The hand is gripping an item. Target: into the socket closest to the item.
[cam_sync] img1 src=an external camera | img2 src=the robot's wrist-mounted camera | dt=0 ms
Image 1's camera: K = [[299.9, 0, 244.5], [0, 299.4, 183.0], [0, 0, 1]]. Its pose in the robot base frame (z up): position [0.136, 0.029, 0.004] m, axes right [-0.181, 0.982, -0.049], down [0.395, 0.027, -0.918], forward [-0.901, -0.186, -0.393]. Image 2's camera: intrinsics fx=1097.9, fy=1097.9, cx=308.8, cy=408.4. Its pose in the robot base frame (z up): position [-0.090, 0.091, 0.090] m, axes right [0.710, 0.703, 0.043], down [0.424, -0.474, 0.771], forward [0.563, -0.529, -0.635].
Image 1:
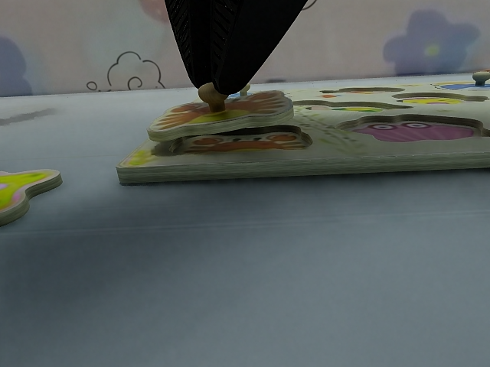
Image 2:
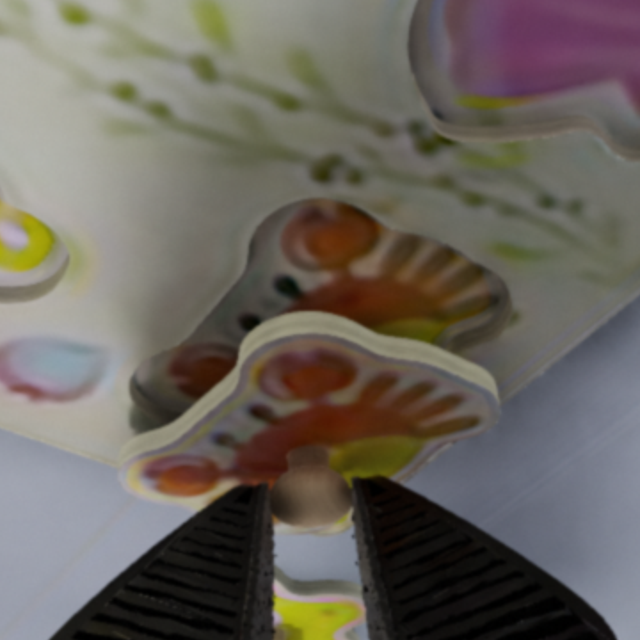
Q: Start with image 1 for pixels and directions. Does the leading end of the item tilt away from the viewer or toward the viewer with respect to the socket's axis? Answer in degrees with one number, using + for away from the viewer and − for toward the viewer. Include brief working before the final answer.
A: If it were straight, the item would be seen about 80° from end-on
It's seen about 75° from end-on
Its rear end leans 80 - 75 = 5° toward the viewer, so its leading end points away from the viewer
So: +5

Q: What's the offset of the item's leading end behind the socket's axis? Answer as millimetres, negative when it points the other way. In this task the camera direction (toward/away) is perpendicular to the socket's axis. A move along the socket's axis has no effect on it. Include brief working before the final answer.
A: Image 1: leading end at [222, 117], socket at [241, 137]
Image 2: leading end at [299, 429], socket at [312, 353]
Let g be the gap along the axis, d the offset away from image 1's camera, and s the offset to the right in image 1
s ≈ -7.6 mm
In image 1 it looks 9.0 mm out along the axis: 0.97 g + 0.25 d + 0.01 s = 9.0
In image 2 it looks -2.9 mm across the axis (right is positive): -0.83 d + 0.55 s = -2.9
Solving: g = 9.8 mm, d = -1.5 mm
So: -1.5

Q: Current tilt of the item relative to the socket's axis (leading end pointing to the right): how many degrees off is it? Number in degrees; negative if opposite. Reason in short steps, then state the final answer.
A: Leading end at [222, 117]
10 mm back along its center line: [217, 93]
If it were straight, that would be at [220, 93]
The difference has a component of 2.7 px to the left
At about 2.4 px/mm, that's 2.7 / 2.4 = 1.1 mm
Its rear end leans asin(1.1 / 10) = 6° that way, so its leading end points to the right
So: +6

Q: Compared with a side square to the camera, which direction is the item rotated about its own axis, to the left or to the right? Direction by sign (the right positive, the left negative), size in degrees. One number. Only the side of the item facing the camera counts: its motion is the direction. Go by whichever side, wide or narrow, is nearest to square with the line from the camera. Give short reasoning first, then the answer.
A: Across its leading end, its midline runs from [156, 126] to [291, 107]
Square to the camera, that would run from [154, 129] to [289, 104]
So it's rolled about 8° to the left
So: -8

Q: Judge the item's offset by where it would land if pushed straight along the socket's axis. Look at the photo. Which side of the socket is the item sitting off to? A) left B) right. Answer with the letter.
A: A

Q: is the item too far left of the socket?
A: yes
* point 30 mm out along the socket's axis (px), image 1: [237, 65]
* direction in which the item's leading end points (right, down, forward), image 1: [0.16, 0.87, 0.46]
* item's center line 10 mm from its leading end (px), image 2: [302, 484]
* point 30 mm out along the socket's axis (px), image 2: [321, 506]
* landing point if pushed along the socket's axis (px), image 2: [297, 383]
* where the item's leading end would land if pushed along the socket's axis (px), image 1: [224, 139]

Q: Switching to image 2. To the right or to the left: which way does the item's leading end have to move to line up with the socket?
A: right

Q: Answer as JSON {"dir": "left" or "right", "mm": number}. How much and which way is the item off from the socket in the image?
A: {"dir": "left", "mm": 2.8}
